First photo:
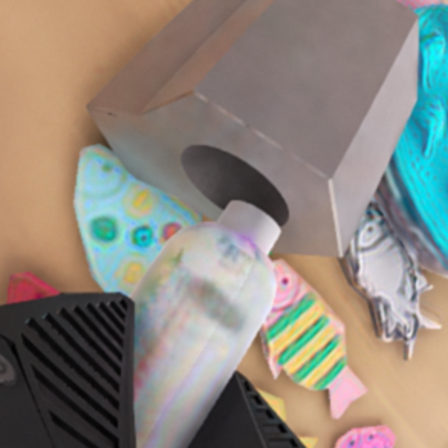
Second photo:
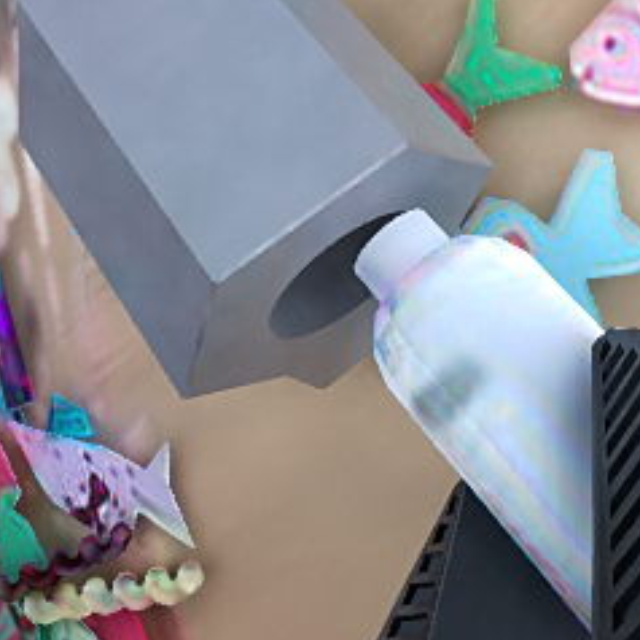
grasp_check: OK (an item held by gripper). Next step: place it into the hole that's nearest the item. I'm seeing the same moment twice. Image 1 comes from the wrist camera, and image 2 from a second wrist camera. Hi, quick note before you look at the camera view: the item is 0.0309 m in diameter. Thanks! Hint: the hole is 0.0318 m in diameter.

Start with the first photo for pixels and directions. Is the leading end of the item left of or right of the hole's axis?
Right
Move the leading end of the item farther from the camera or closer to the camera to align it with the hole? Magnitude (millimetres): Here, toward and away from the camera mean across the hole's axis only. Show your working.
The first photo: leading end at (254, 218), hole at (233, 189)
The second photo: leading end at (390, 242), hole at (349, 276)
Let g be the gap along the axis, d the offset away from the first photo's camera, and s the offset to the right in the first photo
s ≈ 8.8 mm
In the first photo it looks 3.2 mm out along the axis: 0.91 g + 0.41 d - 0.02 s = 3.2
In the second photo it looks 9.0 mm across the axis (right is positive): 0.82 d + 0.57 s = 9.0
Solving: g = 1.5 mm, d = 4.9 mm
Final answer: 4.9 mm closer
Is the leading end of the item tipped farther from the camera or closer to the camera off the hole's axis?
Closer
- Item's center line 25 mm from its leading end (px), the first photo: (203, 299)
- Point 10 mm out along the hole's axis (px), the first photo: (212, 219)
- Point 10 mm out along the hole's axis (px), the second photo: (383, 320)
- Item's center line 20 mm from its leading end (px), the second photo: (468, 329)
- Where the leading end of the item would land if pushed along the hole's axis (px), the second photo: (385, 235)
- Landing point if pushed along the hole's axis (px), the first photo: (257, 214)
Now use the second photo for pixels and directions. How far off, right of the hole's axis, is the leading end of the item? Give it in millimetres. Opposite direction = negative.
9.1
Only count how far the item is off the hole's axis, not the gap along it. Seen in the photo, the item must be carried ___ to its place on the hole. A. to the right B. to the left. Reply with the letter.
B
